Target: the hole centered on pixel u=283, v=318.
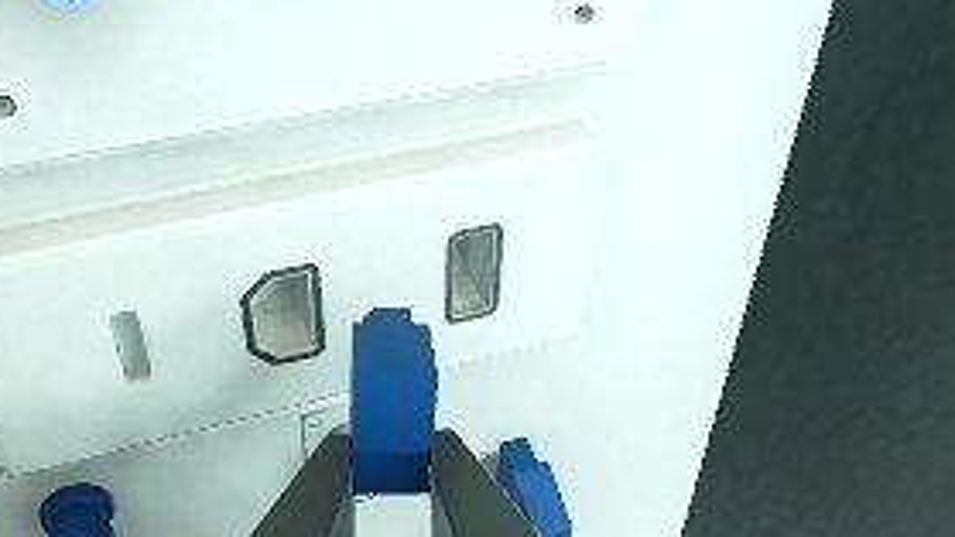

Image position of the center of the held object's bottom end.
[385, 350]
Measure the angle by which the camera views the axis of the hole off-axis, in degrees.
43
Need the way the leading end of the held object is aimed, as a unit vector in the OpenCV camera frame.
[-0.10, -0.43, 0.90]
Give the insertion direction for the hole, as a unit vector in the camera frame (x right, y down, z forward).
[-0.34, -0.63, 0.70]
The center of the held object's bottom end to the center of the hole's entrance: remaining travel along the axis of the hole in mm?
19.0 mm
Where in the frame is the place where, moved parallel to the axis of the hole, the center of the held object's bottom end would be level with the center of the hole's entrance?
[352, 281]
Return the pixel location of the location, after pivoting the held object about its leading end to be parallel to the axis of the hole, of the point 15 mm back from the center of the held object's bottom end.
[413, 413]
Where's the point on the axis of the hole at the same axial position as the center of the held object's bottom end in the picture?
[310, 390]
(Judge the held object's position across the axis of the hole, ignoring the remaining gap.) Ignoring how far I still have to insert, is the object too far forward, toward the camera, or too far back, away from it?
It's too far forward.
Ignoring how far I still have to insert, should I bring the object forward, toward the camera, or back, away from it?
I should bring it back.
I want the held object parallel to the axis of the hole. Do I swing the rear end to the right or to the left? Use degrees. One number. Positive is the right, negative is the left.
10
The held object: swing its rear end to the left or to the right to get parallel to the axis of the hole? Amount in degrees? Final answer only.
10° right
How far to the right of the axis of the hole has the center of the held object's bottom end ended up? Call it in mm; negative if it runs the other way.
14.1
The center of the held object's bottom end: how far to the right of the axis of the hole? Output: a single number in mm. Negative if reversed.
14.1
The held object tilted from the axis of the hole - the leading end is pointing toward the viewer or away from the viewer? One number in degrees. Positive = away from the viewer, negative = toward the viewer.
19
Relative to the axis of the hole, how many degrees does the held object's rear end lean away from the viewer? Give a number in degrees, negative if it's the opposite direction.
-19
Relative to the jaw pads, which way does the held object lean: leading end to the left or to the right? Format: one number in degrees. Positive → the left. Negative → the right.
3
